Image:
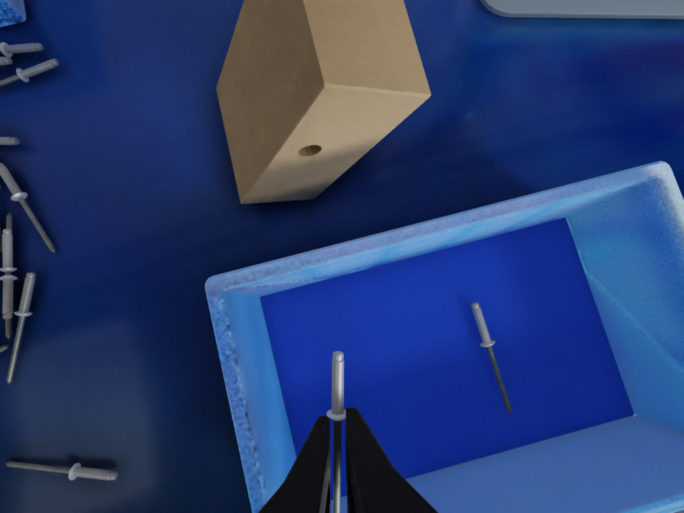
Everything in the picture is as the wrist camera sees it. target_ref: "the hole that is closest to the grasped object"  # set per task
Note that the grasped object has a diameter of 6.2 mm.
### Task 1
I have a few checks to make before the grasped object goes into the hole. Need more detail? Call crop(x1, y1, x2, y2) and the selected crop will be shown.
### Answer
crop(120, 90, 530, 500)
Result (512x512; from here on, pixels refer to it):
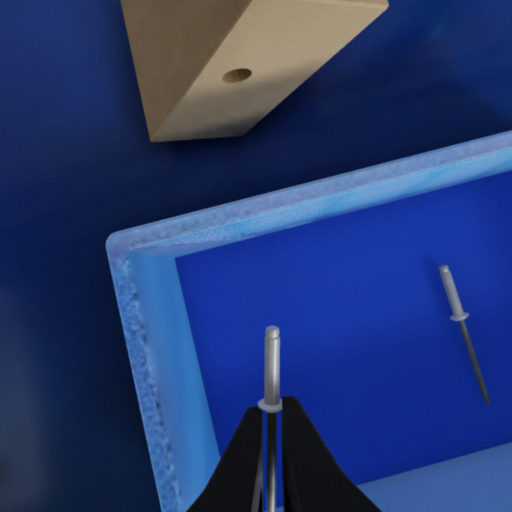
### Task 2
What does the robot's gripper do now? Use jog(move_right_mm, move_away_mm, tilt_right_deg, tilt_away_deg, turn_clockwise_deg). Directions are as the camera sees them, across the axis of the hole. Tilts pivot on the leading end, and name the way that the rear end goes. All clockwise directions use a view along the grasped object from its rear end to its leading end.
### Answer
jog(5.5, 7.6, 14, -12, 0)
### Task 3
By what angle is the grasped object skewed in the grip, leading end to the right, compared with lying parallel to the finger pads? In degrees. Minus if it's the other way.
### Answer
+0.8
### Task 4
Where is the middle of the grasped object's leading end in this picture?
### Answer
(272, 325)
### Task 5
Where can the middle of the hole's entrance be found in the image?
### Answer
(236, 75)
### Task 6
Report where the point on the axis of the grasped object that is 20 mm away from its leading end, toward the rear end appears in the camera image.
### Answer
(271, 415)
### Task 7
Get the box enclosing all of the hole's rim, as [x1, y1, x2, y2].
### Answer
[221, 68, 251, 82]
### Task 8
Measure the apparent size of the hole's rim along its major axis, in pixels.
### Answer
31
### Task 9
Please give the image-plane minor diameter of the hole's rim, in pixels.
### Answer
13
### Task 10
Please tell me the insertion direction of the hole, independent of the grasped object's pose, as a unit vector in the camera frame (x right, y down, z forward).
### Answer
[-0.24, -0.96, 0.13]
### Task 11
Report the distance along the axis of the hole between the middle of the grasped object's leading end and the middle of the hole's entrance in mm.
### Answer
60.2 mm
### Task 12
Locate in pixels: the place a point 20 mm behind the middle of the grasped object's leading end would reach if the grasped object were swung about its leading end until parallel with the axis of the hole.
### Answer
(294, 420)
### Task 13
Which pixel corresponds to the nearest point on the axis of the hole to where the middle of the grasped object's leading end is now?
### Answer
(295, 316)
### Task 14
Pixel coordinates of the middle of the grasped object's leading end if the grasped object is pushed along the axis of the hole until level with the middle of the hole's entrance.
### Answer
(211, 67)
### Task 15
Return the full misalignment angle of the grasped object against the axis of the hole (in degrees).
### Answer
17.8
